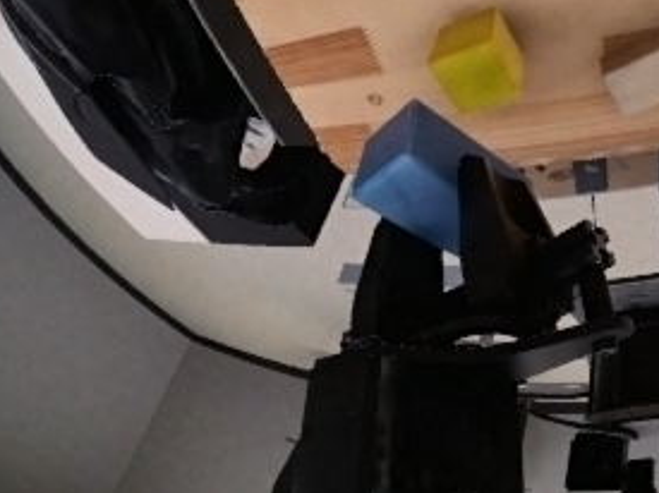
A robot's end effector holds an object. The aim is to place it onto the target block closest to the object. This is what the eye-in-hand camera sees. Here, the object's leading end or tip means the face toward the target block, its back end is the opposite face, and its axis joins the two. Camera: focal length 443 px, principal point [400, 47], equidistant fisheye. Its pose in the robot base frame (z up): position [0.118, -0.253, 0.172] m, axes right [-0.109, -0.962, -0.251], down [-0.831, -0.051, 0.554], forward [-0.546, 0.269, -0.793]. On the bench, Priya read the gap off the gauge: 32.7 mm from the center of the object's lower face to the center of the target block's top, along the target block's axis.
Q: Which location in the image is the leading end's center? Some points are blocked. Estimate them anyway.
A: [451, 162]
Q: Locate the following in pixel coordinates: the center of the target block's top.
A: [474, 81]
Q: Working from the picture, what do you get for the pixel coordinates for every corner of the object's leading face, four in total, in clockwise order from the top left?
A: [363, 140], [414, 94], [534, 179], [480, 214]
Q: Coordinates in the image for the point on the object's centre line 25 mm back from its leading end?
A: [449, 214]
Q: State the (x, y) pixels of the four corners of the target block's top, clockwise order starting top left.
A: [425, 64], [490, 40], [521, 98], [460, 116]
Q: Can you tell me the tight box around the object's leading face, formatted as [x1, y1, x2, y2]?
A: [363, 94, 534, 214]
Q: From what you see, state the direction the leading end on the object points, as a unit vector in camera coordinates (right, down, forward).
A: [0.12, -0.51, 0.85]
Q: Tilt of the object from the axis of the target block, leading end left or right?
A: Left
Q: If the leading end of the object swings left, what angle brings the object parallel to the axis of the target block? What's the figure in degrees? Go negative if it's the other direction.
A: -7
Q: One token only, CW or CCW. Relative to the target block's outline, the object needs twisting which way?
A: CW
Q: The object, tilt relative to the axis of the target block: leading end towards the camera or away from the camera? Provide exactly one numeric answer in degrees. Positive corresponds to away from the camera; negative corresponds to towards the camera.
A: 5
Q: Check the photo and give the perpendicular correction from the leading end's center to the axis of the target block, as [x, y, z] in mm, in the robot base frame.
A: [13.2, -4.2, 0.0]
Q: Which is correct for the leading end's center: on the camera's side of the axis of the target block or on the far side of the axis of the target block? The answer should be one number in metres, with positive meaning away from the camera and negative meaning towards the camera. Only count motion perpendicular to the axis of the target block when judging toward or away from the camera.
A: 0.014
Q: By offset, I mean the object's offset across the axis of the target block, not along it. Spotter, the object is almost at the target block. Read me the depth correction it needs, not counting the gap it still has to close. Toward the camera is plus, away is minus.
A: +14 mm
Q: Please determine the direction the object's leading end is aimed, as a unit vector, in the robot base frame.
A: [-0.06, 0.14, -0.99]
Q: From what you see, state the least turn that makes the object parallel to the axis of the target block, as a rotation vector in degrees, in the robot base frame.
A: [-8, -3, 0]
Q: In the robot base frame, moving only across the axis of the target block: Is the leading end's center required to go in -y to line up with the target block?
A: Yes
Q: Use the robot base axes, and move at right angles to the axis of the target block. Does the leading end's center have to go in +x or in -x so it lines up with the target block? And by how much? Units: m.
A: +x, 0.013 m
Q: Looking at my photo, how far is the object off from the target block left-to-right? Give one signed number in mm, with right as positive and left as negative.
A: -2 mm
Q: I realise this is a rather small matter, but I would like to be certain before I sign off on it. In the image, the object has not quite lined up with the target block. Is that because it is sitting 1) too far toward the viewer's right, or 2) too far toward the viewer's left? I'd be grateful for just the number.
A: 2
